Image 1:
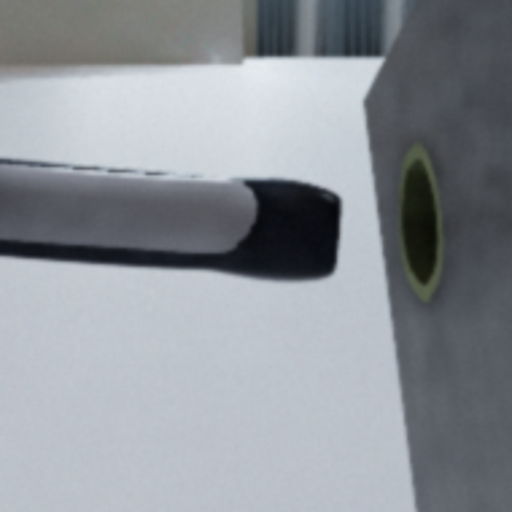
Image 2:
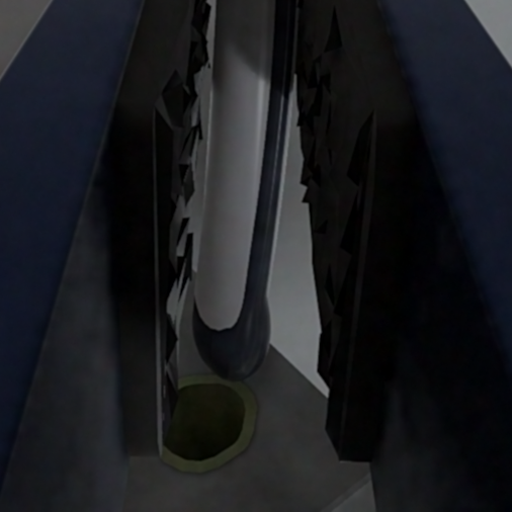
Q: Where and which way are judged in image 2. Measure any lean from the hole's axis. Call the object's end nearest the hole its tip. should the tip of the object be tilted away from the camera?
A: no
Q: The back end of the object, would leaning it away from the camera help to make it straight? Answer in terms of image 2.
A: Yes
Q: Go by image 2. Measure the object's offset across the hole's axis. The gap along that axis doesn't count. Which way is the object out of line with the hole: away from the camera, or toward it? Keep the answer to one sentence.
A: It is out of line away from the camera.
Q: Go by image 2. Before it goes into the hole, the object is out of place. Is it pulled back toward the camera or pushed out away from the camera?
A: Pushed out
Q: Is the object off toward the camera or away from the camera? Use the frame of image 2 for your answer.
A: away from the camera
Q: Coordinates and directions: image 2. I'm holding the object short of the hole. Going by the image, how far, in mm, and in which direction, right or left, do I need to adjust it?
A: 5.5 mm, left
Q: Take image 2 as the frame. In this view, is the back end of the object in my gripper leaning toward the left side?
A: No
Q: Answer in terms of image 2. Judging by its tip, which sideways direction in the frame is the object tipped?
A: Left
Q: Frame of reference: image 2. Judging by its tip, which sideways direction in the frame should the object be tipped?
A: Right
